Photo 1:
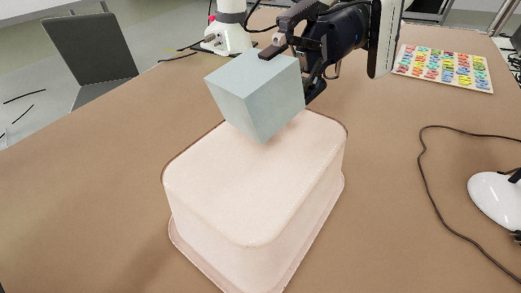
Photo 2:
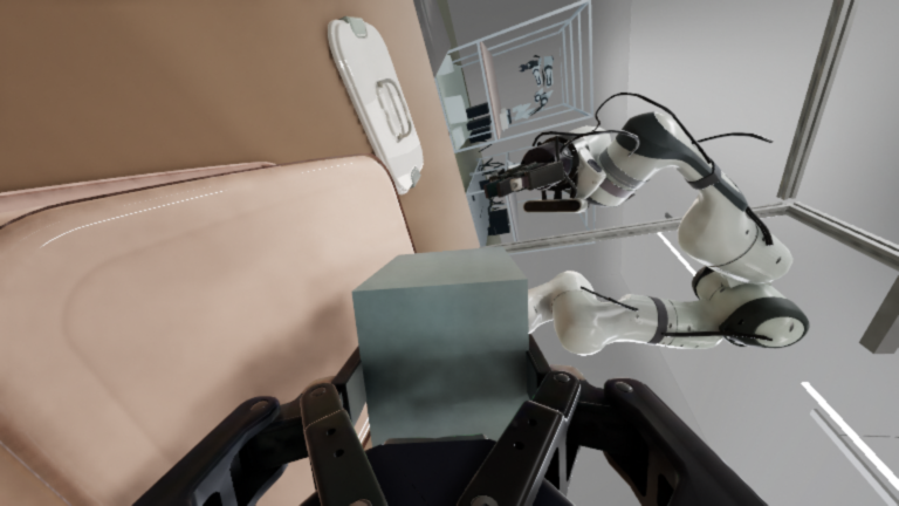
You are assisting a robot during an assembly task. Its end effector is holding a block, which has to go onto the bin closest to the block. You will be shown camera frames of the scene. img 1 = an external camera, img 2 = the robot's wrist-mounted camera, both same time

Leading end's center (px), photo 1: (264,114)
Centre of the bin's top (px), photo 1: (261,149)
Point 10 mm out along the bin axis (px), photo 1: (261,144)
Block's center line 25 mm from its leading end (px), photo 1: (259,101)
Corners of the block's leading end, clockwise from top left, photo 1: (226,121), (266,90), (306,107), (262,145)
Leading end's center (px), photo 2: (387,337)
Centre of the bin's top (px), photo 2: (346,298)
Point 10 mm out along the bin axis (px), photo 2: (358,297)
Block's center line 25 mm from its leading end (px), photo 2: (427,335)
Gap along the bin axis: 4.21 cm
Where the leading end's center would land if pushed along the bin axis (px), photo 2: (332,340)
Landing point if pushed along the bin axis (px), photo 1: (264,135)

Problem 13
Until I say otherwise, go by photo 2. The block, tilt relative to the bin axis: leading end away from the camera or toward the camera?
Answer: Toward

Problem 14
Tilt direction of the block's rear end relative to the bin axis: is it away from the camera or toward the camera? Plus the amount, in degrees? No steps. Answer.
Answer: 15 degrees away

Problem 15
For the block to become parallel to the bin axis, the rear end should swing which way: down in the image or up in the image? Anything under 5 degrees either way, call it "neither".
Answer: neither

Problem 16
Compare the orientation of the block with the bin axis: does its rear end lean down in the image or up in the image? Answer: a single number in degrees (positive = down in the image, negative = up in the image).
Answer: 2

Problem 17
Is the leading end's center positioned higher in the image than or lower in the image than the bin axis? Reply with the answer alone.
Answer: Lower

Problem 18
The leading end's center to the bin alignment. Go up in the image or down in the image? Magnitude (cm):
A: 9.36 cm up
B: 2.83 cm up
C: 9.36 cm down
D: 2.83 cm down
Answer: B

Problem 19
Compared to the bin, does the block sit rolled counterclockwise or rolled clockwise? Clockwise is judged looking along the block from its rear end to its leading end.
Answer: Clockwise

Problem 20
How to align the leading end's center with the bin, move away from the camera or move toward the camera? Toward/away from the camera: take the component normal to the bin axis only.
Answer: Away

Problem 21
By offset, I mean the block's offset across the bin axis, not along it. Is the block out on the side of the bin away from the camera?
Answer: No

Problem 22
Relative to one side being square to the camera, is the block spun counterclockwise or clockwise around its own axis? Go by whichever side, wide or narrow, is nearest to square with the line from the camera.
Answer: Counterclockwise

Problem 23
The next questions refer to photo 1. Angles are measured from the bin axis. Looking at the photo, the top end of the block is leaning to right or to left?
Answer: left

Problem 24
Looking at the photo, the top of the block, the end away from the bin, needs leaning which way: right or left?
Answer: right

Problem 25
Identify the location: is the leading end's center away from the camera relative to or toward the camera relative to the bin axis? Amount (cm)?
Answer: 3.19 cm away
